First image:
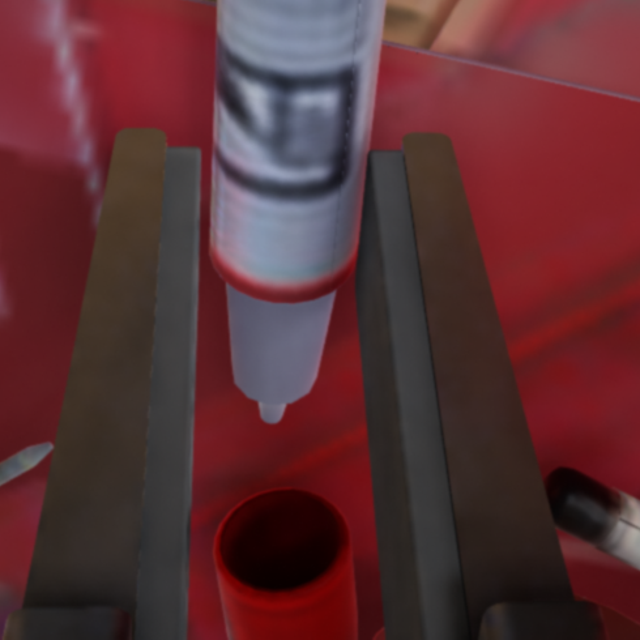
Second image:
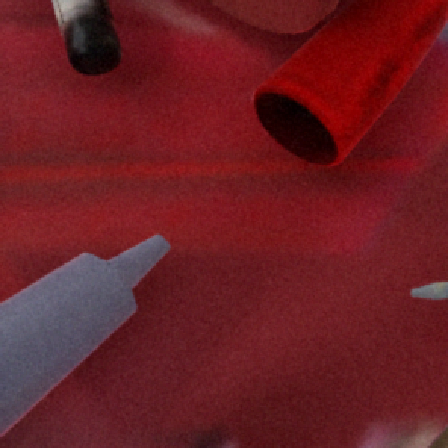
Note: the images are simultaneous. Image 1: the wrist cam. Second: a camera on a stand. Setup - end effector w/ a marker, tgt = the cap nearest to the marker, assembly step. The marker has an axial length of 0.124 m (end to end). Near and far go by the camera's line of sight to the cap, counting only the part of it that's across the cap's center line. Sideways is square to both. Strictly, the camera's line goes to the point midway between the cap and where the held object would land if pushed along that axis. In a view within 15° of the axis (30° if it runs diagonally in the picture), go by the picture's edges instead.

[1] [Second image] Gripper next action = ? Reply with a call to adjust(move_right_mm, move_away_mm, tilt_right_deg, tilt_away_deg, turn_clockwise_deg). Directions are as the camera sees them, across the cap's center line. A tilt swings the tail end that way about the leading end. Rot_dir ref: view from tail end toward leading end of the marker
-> adjust(2.1, 2.3, 9, 0, 0)
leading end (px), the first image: (271, 414)
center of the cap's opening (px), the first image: (281, 539)
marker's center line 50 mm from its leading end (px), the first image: (304, 38)
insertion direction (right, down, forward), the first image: [0.06, 0.87, 0.48]
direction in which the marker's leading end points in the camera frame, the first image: [-0.09, 0.83, 0.55]
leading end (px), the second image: (163, 241)
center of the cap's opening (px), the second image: (295, 129)
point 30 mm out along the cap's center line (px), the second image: (126, 304)
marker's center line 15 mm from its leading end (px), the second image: (36, 336)
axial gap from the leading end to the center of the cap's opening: 22.9 mm
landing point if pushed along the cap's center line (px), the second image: (289, 114)
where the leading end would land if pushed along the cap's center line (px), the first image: (287, 560)
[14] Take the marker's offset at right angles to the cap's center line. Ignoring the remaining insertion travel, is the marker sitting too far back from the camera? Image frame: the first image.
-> No.
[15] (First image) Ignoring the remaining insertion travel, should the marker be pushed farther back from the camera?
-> Yes.
